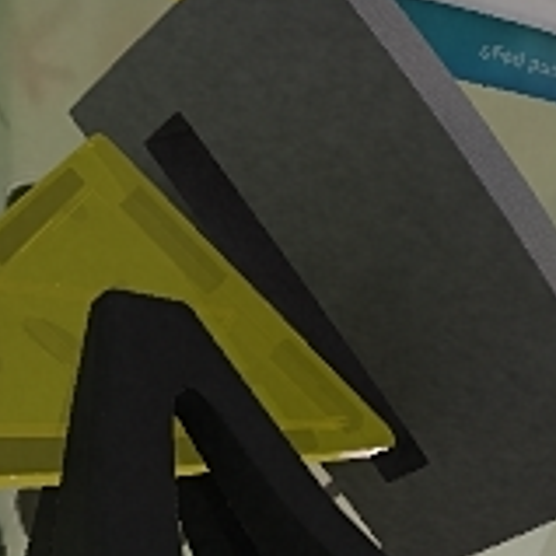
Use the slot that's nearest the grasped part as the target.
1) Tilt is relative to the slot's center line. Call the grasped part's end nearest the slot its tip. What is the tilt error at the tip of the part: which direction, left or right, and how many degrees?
Left, 6°

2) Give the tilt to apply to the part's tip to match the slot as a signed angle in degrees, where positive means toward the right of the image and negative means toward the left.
+6°

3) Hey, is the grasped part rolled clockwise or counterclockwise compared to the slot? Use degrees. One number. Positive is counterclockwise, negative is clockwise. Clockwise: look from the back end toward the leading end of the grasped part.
0

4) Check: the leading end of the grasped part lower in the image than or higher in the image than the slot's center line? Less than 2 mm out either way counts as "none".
higher

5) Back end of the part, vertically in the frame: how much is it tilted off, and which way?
15°, down

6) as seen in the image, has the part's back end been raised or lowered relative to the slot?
it's been lowered.

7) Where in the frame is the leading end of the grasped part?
(247, 300)

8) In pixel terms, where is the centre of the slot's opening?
(287, 303)

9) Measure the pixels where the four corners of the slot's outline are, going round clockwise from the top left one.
(142, 142), (178, 109), (430, 463), (387, 484)

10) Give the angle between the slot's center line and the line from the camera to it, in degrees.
28°

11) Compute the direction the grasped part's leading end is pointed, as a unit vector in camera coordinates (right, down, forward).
[0.28, -0.54, 0.79]

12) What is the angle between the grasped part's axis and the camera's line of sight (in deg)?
38°

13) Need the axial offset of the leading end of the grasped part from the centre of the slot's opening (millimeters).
9.3 mm

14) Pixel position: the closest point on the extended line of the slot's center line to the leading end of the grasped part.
(267, 321)

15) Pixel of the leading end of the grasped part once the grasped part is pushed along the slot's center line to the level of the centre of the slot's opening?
(268, 283)

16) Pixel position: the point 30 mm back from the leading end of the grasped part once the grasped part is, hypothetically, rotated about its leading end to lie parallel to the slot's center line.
(155, 374)
